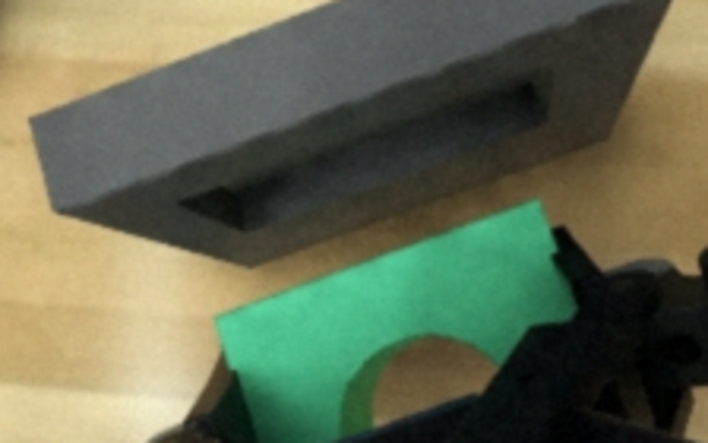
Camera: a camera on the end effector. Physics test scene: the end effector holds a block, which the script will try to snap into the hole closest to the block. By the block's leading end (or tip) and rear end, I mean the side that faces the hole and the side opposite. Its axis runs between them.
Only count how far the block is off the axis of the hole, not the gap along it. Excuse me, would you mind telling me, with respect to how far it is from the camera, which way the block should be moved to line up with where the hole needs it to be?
Nearer the camera
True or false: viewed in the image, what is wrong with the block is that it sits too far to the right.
False
